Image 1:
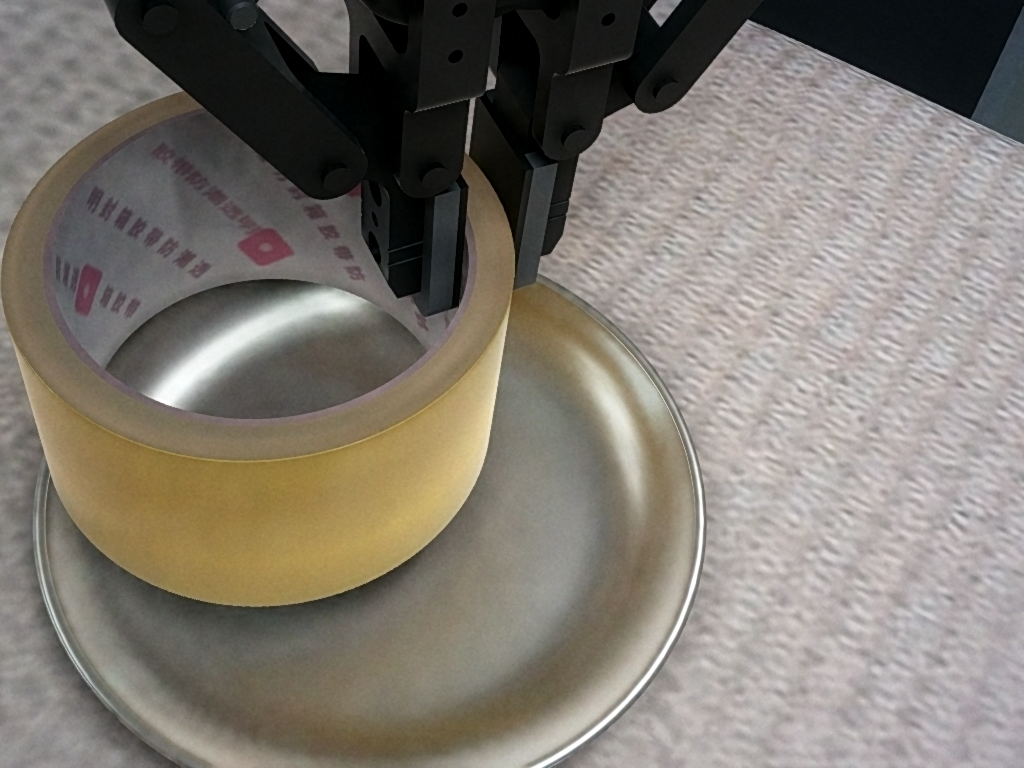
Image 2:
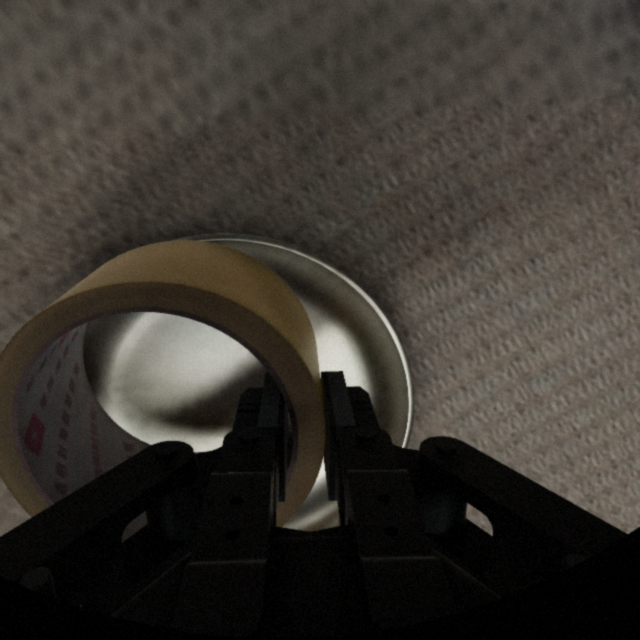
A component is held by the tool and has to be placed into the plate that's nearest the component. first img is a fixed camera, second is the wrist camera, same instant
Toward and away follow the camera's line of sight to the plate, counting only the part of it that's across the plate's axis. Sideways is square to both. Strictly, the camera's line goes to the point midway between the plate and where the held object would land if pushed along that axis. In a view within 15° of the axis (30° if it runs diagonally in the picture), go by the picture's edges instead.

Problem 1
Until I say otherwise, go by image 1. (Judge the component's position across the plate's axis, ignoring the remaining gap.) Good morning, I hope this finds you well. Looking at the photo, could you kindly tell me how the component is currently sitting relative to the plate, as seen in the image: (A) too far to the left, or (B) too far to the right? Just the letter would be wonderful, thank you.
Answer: A

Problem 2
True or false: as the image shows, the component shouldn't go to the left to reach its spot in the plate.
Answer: True
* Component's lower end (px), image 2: (189, 362)
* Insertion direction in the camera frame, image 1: [-0.08, 0.58, 0.81]
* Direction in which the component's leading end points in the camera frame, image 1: [-0.10, 0.59, 0.80]

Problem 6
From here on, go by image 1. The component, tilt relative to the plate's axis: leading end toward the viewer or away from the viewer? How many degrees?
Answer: Toward, 1 degree

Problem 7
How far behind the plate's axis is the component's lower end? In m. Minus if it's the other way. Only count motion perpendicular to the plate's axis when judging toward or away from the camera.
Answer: 0.0172

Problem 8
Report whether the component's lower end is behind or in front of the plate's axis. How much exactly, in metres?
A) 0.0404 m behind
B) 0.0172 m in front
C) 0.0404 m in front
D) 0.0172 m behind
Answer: D
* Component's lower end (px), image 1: (272, 412)
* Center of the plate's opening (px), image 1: (377, 484)
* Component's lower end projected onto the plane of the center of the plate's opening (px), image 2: (191, 359)
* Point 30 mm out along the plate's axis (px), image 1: (378, 402)
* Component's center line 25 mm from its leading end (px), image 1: (268, 340)
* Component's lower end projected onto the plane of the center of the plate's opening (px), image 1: (273, 420)
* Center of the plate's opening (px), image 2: (233, 414)
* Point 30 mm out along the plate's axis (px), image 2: (222, 459)

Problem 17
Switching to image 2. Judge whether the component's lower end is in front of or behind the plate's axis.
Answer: In front

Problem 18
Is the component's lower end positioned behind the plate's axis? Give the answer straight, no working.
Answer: No
